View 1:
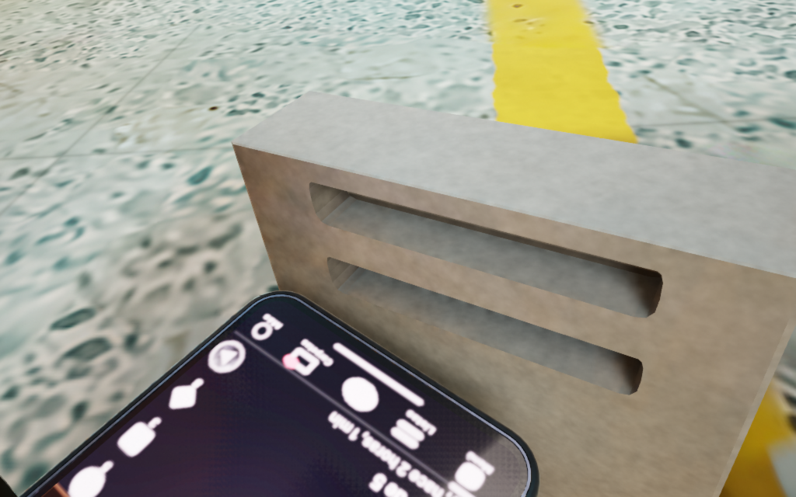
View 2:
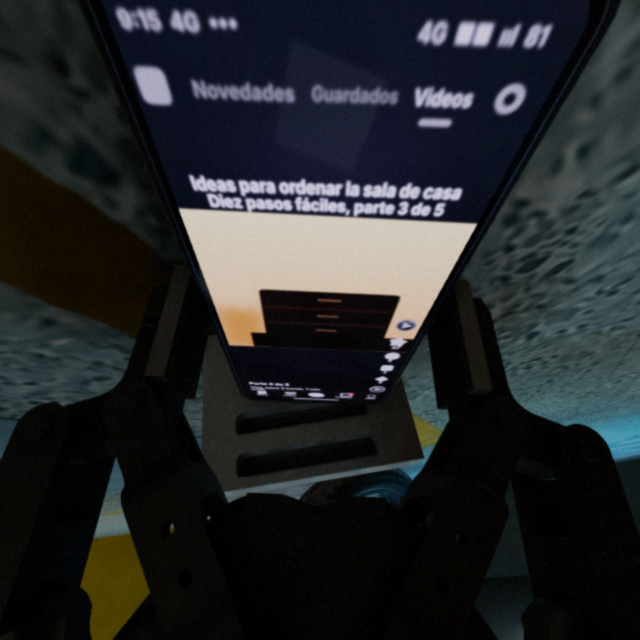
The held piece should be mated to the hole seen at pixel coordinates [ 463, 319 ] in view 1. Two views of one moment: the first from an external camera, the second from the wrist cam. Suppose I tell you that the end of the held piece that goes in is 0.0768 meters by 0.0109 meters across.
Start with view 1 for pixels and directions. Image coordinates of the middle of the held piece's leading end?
[401, 367]
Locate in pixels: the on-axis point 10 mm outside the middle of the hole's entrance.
[442, 349]
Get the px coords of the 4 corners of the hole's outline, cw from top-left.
[325, 255], [645, 361], [636, 399], [333, 289]
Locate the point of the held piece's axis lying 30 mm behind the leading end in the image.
[309, 472]
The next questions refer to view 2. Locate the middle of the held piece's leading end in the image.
[313, 395]
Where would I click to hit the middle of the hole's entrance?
[302, 413]
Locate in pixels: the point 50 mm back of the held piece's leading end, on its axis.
[317, 351]
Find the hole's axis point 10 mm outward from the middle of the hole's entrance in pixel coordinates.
[300, 409]
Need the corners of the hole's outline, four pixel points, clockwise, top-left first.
[235, 414], [366, 393], [370, 413], [235, 435]
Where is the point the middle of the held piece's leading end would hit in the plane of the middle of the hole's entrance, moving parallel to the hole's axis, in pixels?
[315, 402]
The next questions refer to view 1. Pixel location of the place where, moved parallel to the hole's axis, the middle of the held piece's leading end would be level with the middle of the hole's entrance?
[433, 324]
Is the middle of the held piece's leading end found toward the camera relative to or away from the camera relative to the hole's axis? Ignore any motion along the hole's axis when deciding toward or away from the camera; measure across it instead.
away
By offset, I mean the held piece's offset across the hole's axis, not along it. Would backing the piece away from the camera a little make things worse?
Yes
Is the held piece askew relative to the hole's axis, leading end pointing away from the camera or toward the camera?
toward
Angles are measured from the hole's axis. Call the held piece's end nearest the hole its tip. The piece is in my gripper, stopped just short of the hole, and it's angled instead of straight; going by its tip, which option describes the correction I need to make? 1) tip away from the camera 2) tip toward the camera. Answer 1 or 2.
1
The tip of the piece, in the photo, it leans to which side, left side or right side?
right
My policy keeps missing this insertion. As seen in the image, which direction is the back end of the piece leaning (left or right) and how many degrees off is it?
Left, 4 degrees
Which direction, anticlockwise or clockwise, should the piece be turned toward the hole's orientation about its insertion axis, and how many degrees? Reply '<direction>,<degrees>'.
anticlockwise,10
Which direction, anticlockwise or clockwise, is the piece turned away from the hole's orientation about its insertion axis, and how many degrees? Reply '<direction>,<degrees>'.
clockwise,10
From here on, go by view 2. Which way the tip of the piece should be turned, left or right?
It should be turned to the right.
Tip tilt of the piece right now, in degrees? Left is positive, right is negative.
+7°
